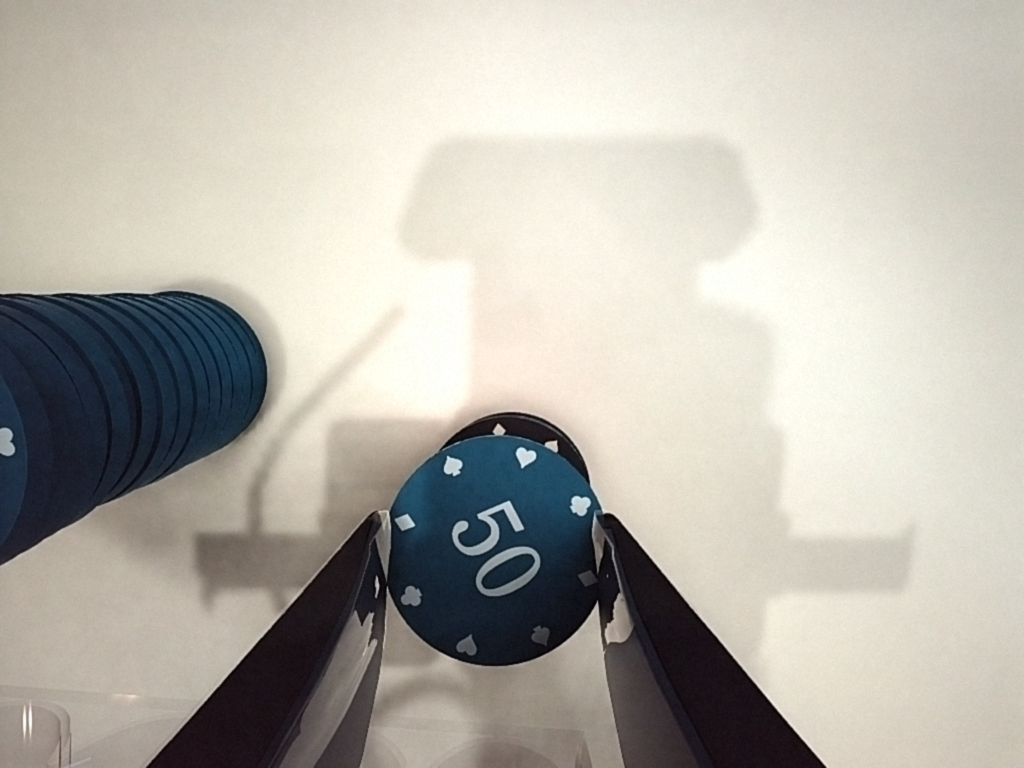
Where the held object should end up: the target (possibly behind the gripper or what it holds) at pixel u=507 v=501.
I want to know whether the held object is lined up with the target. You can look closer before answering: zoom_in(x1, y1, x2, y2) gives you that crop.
zoom_in(350, 300, 780, 730)
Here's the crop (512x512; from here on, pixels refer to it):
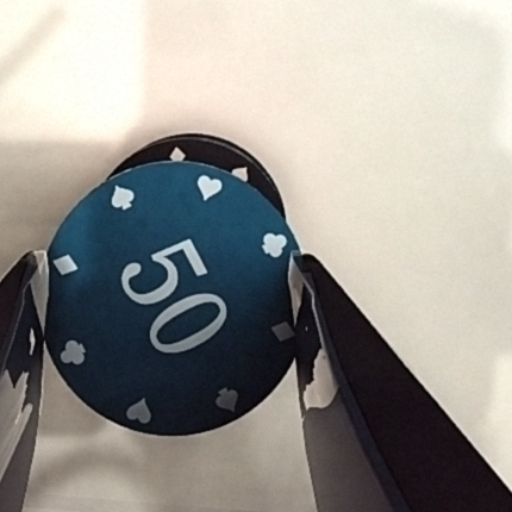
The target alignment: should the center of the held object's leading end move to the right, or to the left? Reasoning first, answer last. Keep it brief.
Leading end at (174, 290), target at (187, 240)
Gap along the axis ≈ 20.5 mm
Pushed straight on, it lands at (178, 241)
Its miss has a component of 8.6 px to the left
Scale that way ≈ 5.26 px/mm
Offset = 8.6 / 5.26 = 1.6 mm
So: right
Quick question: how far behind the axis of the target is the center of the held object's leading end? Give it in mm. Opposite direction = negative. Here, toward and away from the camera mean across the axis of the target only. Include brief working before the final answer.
Leading end at (174, 290), target at (187, 240)
Gap along the axis ≈ 20.5 mm
Pushed straight on, it lands at (178, 241)
Its miss has a component of 1.2 px away from the viewer
Scale that way ≈ 5.14 px/mm
Offset = 1.2 / 5.14 = 0.2 mm
So: 0.2
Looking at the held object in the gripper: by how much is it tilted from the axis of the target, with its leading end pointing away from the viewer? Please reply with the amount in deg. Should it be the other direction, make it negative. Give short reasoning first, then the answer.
If it were straight, the held object would be seen about 25° from end-on
It's seen about 20° from end-on
Its rear end leans 25 - 20 = 5° toward the viewer, so its leading end points away from the viewer
So: 5
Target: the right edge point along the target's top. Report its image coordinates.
(288, 244)
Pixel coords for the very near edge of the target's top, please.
(191, 139)
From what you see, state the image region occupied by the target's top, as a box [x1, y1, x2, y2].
[85, 140, 288, 336]
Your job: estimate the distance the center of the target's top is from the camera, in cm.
9.6 cm
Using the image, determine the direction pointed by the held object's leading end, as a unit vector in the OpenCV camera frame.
[-0.03, 0.03, 1.00]
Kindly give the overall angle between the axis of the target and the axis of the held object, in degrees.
6°
